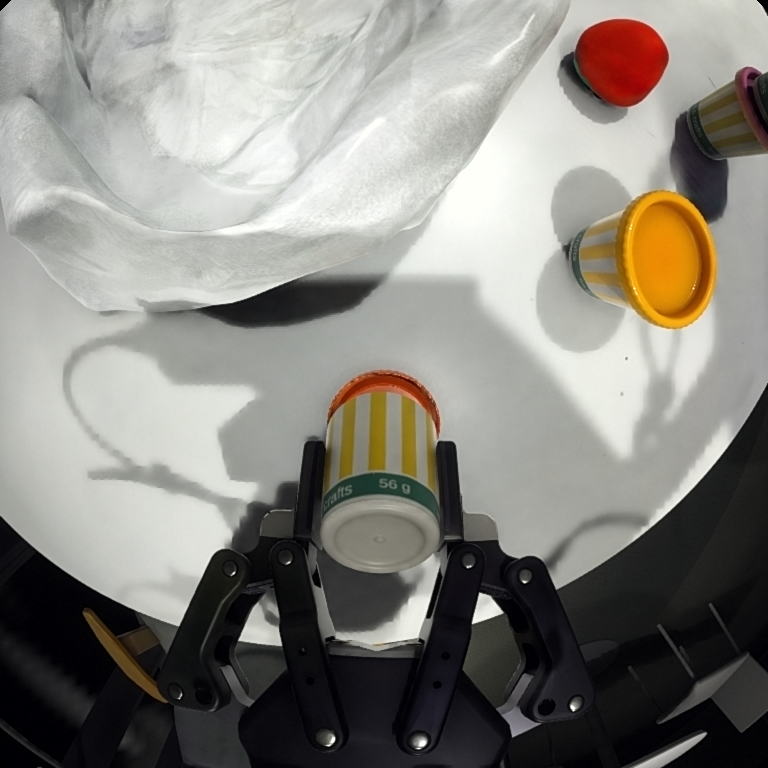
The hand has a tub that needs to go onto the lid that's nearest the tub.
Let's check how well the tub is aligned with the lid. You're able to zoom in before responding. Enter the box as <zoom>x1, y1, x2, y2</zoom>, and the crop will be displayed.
<zoom>270, 370, 520, 620</zoom>
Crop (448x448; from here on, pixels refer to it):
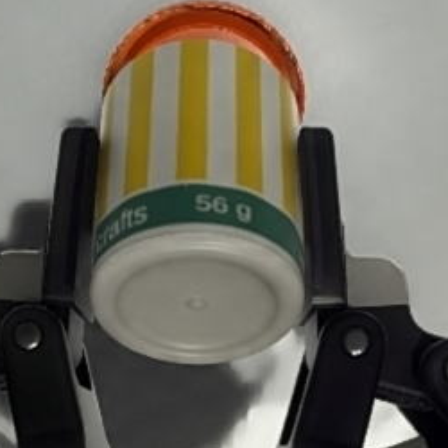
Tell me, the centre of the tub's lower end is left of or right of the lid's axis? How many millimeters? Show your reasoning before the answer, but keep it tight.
Leading end at (199, 123), lid at (203, 104)
Gap along the axis ≈ 11.4 mm
Pushed straight on, it lands at (200, 105)
Its miss has a component of 3.3 px left
Scale that way ≈ 3.99 px/mm
Offset = 3.3 / 3.99 = 0.8 mm
=> 0.8 mm left
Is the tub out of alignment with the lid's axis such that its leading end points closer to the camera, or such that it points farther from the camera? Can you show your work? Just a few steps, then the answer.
If it were straight, the tub would be seen about 24° from end-on
It's seen about 38° from end-on
Its back end leans 38 - 24 = 14° farther from the camera, so its leading end points closer to the camera
=> closer
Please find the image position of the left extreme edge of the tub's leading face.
(102, 121)
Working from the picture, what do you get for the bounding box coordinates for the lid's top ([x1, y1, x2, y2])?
[119, 23, 287, 178]
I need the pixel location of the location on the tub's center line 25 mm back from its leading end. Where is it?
(198, 197)
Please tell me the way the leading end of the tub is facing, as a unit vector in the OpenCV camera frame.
[0.01, -0.48, 0.87]
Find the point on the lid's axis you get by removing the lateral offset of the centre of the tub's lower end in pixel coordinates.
(203, 123)
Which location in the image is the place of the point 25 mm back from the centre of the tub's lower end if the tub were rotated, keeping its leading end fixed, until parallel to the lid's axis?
(198, 174)
